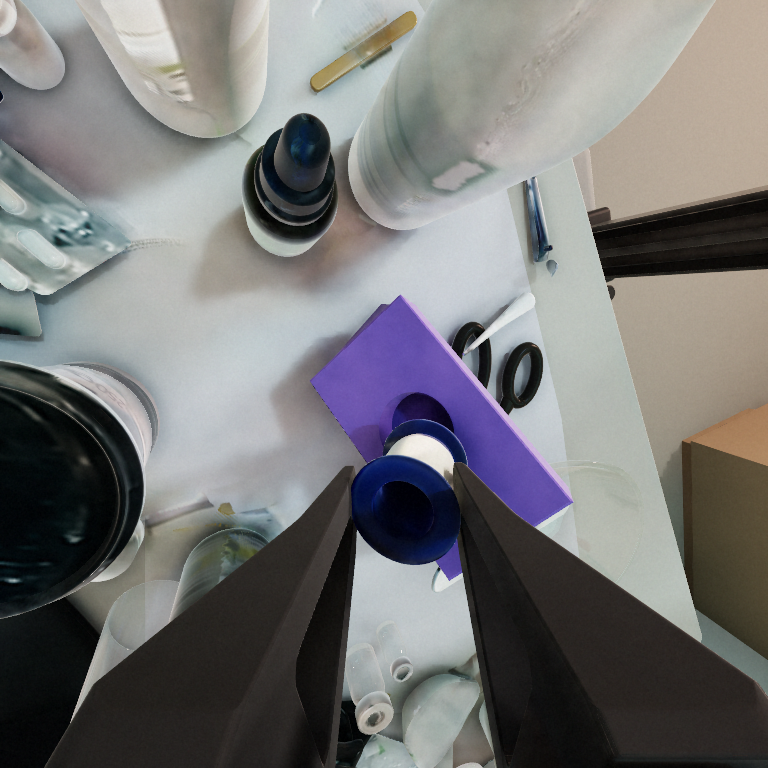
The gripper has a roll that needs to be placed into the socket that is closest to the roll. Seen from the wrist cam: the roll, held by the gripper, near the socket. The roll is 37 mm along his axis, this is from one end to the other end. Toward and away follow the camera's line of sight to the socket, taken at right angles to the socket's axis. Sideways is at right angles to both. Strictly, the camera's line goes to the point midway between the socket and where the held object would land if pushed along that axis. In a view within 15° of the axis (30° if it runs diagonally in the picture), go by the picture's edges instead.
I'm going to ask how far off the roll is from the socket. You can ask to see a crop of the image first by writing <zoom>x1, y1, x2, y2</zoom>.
<zoom>310, 330, 540, 560</zoom>
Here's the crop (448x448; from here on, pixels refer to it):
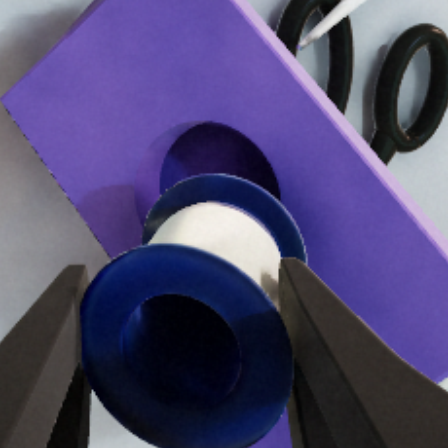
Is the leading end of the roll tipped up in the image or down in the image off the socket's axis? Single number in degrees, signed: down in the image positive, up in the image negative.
-11.3
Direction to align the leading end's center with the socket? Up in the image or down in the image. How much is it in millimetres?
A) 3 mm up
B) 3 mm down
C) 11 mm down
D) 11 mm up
D
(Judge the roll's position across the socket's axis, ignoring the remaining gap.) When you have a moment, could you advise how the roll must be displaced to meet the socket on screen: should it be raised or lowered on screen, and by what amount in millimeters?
Raised, 11 mm
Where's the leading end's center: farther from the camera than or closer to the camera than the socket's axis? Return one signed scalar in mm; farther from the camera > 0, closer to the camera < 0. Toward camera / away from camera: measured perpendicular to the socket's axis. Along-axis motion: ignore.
-2
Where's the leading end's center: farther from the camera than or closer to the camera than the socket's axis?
closer
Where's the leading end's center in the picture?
(222, 255)
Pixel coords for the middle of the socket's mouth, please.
(204, 198)
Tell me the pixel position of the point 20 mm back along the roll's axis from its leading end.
(201, 300)
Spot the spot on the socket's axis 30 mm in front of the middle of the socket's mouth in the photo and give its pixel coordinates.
(152, 217)
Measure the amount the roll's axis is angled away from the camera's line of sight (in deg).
23.0
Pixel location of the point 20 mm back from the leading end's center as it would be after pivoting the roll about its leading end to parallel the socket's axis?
(189, 278)
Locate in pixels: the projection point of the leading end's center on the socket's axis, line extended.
(185, 205)
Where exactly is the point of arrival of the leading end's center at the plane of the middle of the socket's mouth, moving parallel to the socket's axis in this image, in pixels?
(239, 244)
